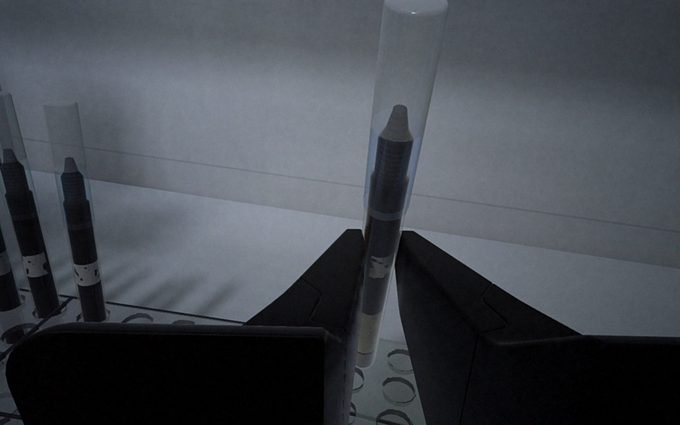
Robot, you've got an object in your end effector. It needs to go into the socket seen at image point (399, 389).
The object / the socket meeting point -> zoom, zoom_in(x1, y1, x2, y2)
zoom_in(310, 245, 490, 425)
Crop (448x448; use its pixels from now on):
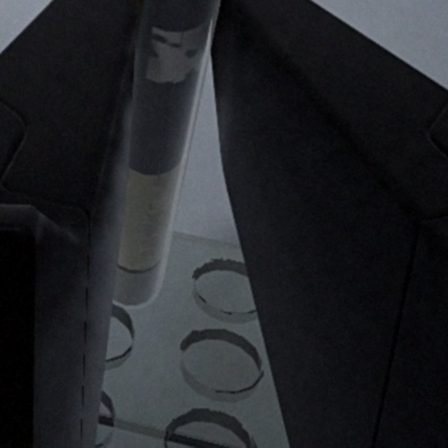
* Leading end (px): (130, 278)

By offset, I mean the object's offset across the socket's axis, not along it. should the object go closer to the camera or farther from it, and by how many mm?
closer to the camera, 7.0 mm

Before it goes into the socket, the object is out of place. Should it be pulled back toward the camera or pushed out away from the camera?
Pulled back
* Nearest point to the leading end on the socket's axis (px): (226, 331)
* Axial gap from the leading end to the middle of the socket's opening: 5.3 mm
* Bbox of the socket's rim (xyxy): [181, 329, 261, 391]

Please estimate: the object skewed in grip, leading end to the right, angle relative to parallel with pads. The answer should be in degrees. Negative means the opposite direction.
0

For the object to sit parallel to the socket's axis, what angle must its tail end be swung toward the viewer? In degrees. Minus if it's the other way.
-25

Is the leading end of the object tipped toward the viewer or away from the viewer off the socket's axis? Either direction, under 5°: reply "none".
Away
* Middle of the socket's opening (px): (221, 359)
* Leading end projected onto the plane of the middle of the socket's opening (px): (127, 305)
